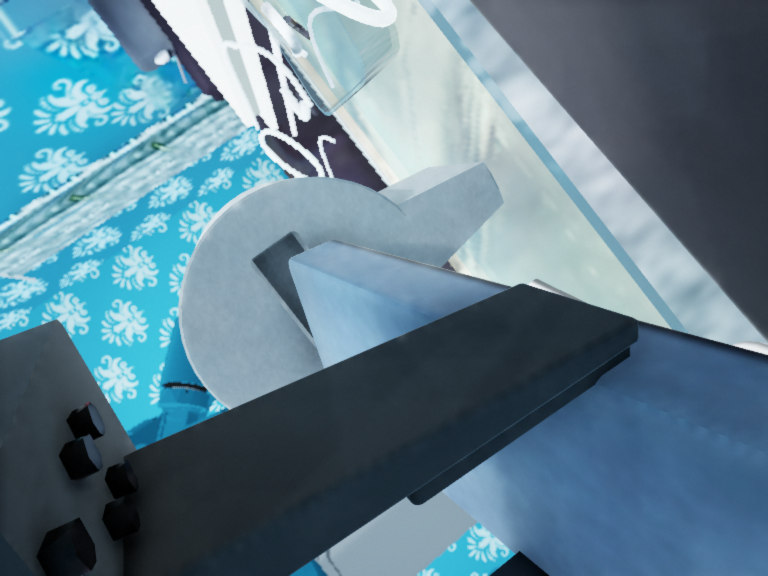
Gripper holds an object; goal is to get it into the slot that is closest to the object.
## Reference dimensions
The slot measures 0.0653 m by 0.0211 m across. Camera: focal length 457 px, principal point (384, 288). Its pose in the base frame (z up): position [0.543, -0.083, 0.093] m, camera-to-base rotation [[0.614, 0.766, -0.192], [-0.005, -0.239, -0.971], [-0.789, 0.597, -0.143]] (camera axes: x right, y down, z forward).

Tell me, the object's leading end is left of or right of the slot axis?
Right
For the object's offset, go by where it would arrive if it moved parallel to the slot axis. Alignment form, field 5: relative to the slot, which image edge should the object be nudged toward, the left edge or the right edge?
Left edge
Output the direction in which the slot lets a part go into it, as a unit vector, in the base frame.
[-0.53, -0.85, 0.00]
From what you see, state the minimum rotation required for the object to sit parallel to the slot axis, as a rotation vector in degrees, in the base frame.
[10, -6, 10]
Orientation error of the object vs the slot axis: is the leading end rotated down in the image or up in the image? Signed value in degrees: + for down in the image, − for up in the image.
-2
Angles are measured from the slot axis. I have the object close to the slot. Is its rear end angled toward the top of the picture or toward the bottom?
Bottom
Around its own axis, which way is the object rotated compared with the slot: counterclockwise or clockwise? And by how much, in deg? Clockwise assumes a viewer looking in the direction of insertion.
Clockwise, 16°
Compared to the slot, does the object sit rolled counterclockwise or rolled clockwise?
Clockwise
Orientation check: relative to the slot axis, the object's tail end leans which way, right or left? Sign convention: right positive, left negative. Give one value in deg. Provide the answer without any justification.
15
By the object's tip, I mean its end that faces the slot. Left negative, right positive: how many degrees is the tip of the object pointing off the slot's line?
-15°
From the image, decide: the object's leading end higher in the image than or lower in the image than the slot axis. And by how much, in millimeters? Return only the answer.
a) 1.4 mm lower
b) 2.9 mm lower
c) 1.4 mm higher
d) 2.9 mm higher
b
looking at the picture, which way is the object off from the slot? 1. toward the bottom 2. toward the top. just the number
1
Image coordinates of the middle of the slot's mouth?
(321, 311)
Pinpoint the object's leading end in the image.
(332, 322)
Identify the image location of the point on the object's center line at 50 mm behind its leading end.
(411, 368)
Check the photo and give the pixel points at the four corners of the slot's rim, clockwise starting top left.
(247, 261), (294, 228), (385, 354), (345, 386)
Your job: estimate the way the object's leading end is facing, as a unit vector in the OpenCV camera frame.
[-0.56, -0.21, 0.80]
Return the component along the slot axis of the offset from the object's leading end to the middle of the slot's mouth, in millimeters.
6.5 mm
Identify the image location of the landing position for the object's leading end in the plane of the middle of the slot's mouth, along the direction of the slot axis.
(328, 318)
